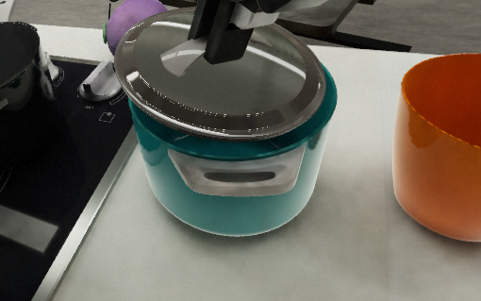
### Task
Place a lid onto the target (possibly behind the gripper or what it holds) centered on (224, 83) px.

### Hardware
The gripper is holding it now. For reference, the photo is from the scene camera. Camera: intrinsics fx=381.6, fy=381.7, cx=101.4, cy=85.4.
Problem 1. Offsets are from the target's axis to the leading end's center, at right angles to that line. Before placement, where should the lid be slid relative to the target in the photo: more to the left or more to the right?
It should be slid more to the right.
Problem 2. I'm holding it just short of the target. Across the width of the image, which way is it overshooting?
To the left.
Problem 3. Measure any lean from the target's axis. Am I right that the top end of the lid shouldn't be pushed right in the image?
Yes
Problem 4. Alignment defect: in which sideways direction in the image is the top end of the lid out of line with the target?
Right
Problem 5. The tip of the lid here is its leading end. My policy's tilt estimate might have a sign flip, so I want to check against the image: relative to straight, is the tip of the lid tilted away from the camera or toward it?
The tip is tilted away from the camera.
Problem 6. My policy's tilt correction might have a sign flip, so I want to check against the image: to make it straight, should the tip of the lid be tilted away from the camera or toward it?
The tip should be tilted toward the camera.
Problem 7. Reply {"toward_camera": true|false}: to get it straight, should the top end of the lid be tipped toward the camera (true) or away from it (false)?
{"toward_camera": false}
